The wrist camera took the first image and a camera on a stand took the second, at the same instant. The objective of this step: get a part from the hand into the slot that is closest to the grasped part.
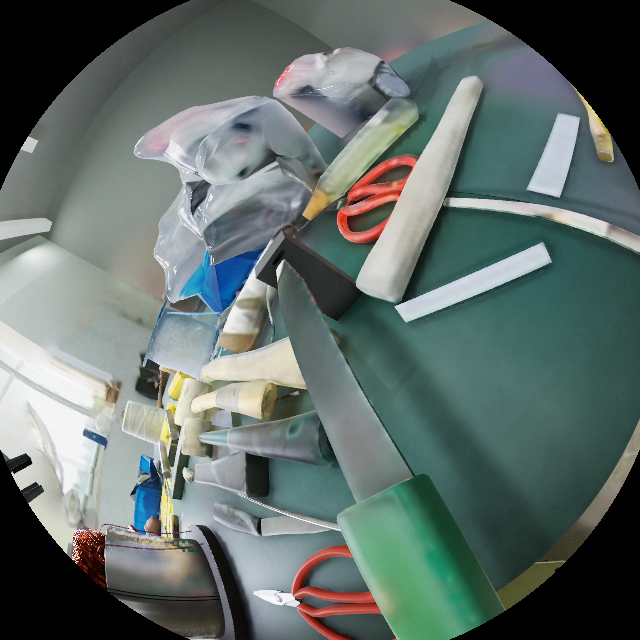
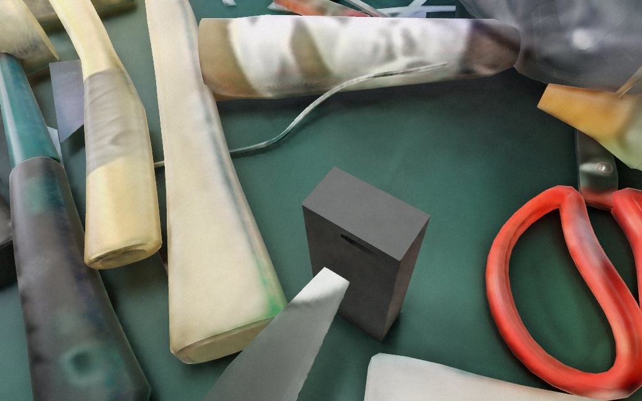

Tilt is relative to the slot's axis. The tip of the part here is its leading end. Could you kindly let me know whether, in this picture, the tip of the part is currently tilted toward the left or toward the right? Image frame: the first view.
The tip is tilted toward the left.
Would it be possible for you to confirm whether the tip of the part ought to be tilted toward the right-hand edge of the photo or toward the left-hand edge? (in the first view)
It ought to be tilted toward the right-hand edge.
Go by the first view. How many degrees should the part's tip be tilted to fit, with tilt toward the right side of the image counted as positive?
5°
